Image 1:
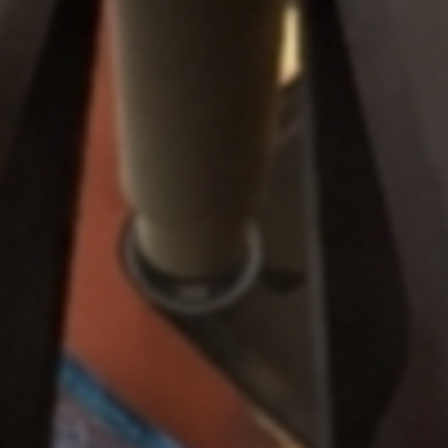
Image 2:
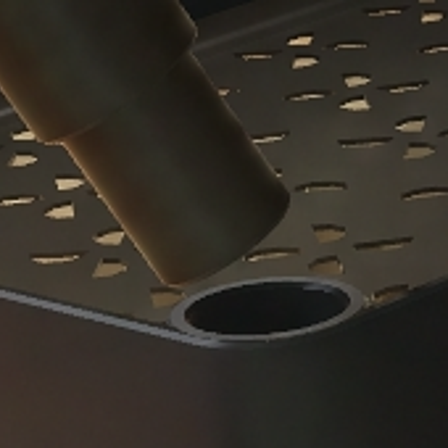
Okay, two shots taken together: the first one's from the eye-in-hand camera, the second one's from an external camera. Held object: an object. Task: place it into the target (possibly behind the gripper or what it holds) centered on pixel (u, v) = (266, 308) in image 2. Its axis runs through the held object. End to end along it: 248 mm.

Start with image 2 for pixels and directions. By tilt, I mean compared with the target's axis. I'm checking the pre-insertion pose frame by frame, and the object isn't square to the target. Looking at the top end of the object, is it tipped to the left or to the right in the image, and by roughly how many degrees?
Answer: To the left, about 29°

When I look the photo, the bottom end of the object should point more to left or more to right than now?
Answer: left

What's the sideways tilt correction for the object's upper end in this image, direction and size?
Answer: Right, 29°

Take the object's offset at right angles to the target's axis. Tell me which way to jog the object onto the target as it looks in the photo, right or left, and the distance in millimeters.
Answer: Right, 3 millimeters

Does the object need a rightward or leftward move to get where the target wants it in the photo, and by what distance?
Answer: Rightward, 3 mm
